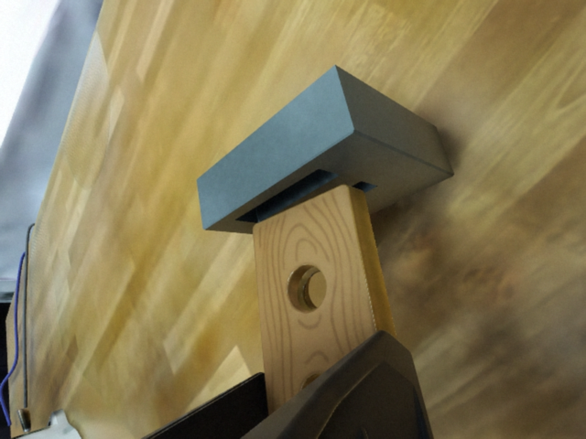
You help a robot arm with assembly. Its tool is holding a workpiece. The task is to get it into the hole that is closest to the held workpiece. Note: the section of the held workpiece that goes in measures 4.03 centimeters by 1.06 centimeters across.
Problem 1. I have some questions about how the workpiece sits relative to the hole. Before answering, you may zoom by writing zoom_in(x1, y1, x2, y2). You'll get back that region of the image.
zoom_in(180, 110, 480, 410)
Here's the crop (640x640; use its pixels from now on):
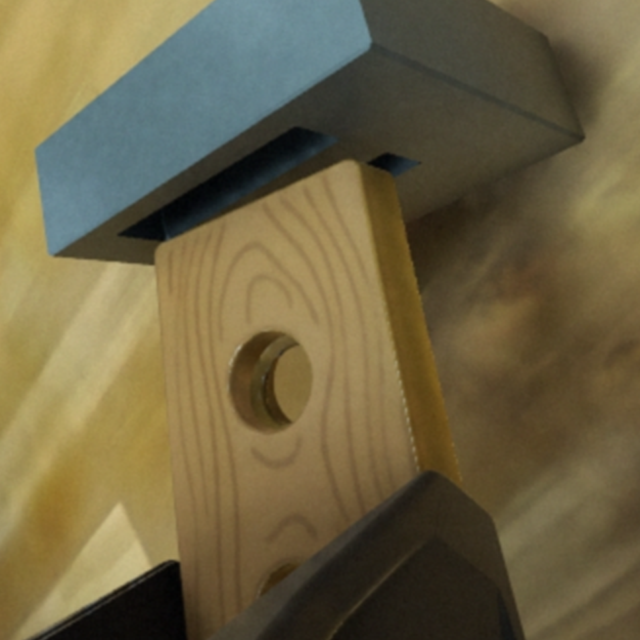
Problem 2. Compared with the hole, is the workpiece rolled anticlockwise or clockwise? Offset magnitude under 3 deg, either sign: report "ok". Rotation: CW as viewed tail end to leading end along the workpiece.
Clockwise
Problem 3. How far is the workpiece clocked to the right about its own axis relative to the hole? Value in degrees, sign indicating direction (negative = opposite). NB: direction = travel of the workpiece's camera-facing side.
4
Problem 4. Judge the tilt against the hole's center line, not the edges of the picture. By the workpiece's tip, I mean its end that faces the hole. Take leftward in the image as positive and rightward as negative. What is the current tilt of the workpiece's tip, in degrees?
-4°
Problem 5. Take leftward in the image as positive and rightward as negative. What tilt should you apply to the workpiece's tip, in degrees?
4°
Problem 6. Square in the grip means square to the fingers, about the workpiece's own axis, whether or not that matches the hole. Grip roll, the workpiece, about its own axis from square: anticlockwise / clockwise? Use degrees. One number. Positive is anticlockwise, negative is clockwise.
0
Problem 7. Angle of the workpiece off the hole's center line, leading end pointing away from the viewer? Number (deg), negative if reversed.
3
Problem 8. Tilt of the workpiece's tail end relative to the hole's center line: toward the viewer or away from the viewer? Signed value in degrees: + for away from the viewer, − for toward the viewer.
-3
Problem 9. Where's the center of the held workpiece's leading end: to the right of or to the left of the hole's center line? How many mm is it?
Right, 5.8 mm
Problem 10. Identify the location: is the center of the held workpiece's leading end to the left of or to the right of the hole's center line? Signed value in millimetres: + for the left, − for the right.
-5.8
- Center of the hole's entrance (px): (221, 191)
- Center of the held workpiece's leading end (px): (262, 205)
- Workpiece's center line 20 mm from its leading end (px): (281, 331)
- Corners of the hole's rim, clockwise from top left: (115, 235), (292, 125), (343, 139), (166, 241)
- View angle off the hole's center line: 68 deg
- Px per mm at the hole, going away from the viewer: 2.4
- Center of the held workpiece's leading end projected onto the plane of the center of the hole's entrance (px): (257, 182)
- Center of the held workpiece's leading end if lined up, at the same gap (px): (226, 214)
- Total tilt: 5 deg
